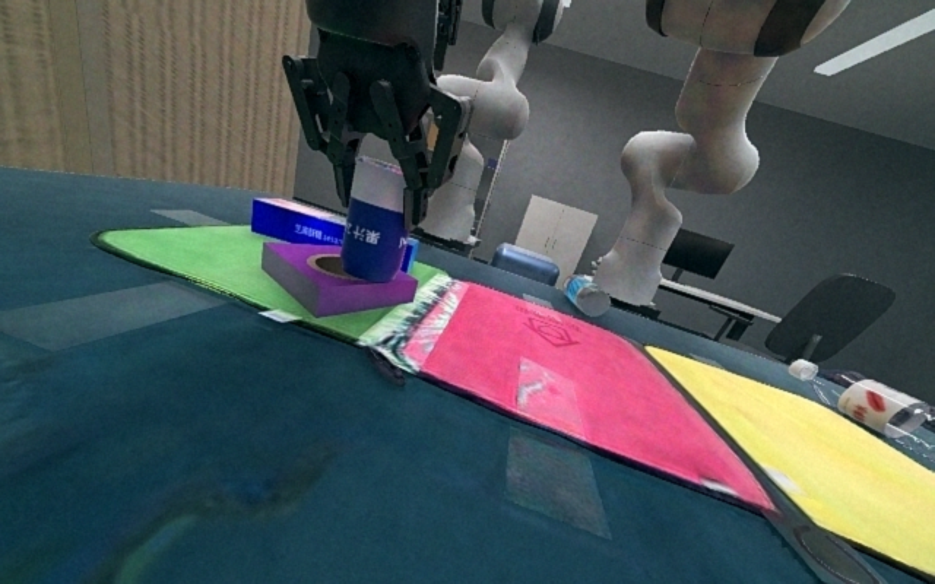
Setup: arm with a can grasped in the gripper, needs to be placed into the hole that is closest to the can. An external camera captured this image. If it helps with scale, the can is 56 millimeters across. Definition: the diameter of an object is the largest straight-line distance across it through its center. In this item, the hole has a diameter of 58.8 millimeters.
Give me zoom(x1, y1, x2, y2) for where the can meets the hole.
zoom(250, 150, 450, 350)
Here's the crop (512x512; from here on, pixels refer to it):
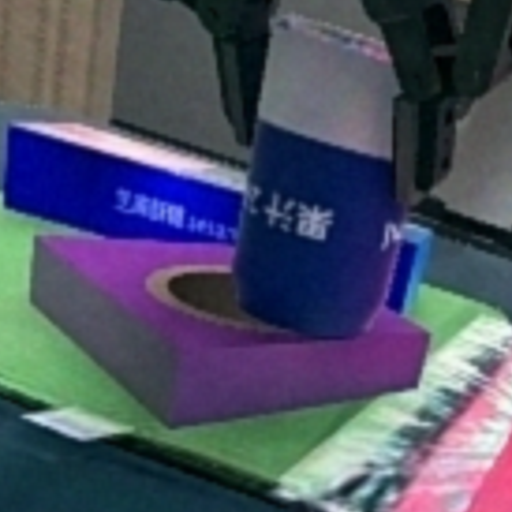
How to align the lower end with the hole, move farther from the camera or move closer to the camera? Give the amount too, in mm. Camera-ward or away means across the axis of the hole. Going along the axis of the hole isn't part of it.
Unclear from this view: somewhere between 4.0 mm closer and 15.0 mm farther. I'd look again from closer, or from another side.
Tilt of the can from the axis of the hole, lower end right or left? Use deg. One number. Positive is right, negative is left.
0
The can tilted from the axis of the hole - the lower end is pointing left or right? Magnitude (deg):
0 deg
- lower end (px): x=306, y=312
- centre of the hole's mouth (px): x=252, y=297
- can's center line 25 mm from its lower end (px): x=319, y=249
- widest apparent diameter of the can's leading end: 137 px
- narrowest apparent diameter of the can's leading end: 40 px
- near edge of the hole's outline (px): x=244, y=322
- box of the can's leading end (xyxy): [236, 289, 370, 337]
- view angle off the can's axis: 72 deg
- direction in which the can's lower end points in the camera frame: [-0.29, 0.91, 0.29]
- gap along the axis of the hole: 2.3 mm
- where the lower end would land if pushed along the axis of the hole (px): x=304, y=317
